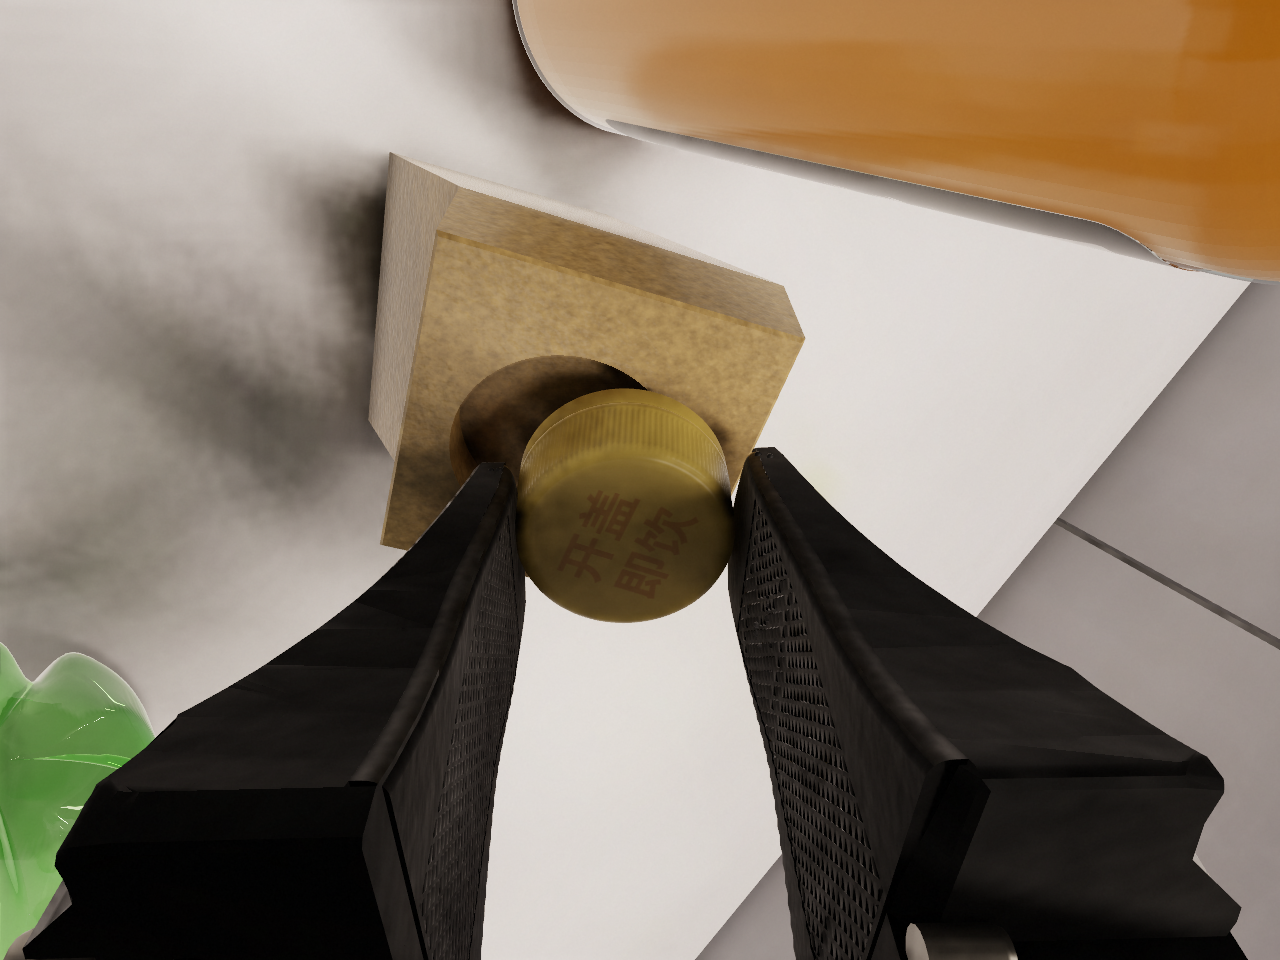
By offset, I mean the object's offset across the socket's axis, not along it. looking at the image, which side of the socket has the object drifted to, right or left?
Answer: right
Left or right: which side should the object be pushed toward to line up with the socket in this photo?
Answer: left
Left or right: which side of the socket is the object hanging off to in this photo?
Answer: right
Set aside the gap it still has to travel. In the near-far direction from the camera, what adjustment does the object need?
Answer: Move it nearer the camera.
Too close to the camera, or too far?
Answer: Too far.
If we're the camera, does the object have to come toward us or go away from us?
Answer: toward us
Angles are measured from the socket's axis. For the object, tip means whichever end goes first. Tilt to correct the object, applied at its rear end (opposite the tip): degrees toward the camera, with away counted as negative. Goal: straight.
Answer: -2°
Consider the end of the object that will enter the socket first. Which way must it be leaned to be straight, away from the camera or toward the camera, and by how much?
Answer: Toward the camera, 2°
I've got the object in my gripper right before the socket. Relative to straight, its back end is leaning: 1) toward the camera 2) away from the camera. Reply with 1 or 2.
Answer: 1
